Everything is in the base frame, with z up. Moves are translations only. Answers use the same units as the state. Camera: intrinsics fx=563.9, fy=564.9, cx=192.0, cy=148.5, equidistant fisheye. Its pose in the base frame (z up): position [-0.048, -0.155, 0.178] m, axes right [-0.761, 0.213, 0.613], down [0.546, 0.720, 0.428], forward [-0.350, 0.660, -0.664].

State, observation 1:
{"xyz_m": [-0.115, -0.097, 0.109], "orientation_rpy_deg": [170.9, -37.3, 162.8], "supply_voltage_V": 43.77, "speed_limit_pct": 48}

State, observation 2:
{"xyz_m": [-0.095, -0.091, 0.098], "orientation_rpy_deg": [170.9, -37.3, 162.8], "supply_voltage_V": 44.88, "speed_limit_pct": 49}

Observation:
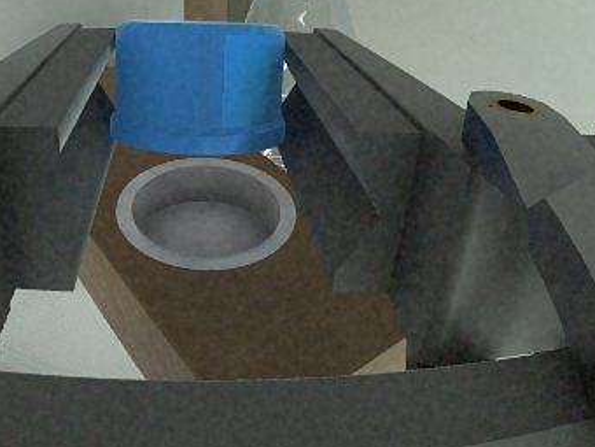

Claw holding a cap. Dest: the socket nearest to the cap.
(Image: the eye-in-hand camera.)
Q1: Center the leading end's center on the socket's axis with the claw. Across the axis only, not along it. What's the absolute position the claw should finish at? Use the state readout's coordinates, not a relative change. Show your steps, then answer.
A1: Now at [-0.095, -0.091, 0.098]
Move by [-0.014, 0.004, -0.014]
x: -0.095 - 0.014 = -0.109
y: -0.091 + 0.004 = -0.087
z: 0.098 - 0.014 = 0.084
Answer: [-0.109, -0.087, 0.084]

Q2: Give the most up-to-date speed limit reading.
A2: 49%
